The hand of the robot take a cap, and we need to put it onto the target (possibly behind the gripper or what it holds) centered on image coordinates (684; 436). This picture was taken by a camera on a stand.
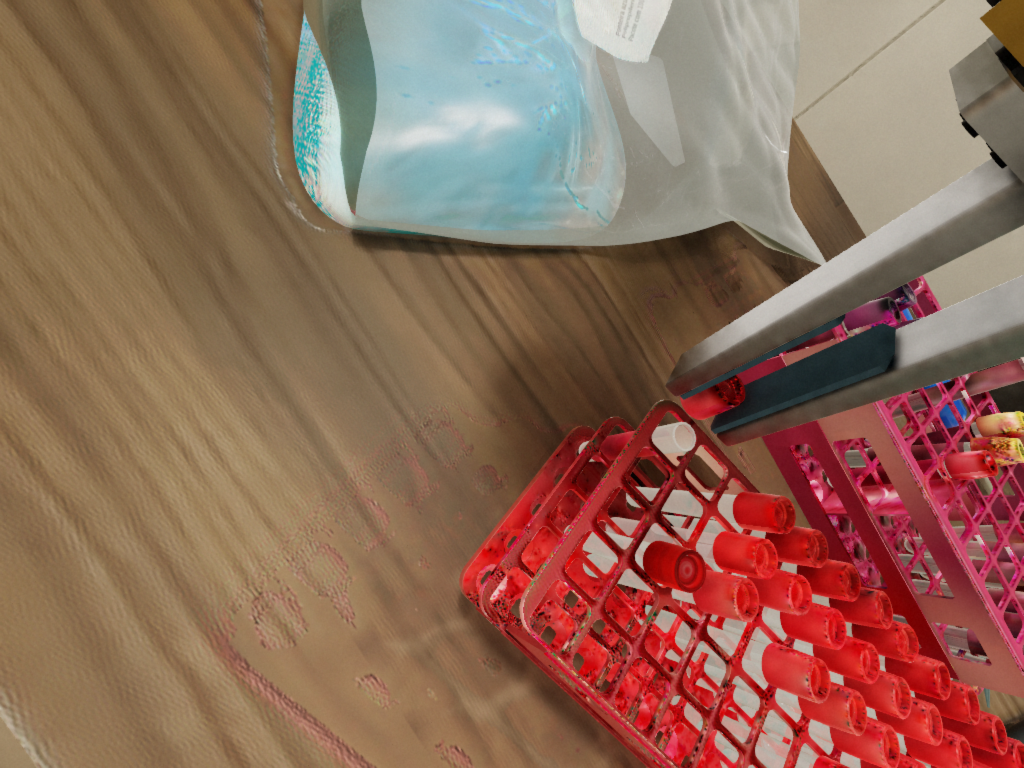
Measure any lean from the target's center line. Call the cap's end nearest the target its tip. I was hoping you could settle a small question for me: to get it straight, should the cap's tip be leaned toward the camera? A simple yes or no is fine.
No

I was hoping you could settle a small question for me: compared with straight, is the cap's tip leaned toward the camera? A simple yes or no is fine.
Yes

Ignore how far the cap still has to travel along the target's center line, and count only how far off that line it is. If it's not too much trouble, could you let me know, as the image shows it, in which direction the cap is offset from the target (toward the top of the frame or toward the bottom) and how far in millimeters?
Toward the top of the frame, 12.0 mm

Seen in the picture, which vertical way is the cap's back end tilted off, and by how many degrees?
Up, 8°

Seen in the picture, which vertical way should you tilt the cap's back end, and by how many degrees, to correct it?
Down, 8°
